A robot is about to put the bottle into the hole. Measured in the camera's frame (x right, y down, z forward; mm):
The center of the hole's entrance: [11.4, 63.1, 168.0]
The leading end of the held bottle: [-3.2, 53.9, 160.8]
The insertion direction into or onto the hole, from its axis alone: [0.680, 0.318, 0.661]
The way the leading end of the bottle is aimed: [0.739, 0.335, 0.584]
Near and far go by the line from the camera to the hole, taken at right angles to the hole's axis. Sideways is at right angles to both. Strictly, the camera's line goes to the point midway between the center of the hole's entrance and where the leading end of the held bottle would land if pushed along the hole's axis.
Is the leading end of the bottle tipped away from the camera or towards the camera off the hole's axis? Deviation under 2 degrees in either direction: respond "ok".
Towards
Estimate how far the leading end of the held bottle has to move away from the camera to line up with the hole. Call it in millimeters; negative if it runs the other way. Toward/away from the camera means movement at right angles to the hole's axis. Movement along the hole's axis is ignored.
-4.4
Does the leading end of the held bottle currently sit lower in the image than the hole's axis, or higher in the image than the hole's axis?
Higher
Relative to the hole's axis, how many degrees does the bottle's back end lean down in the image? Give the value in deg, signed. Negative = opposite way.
-2
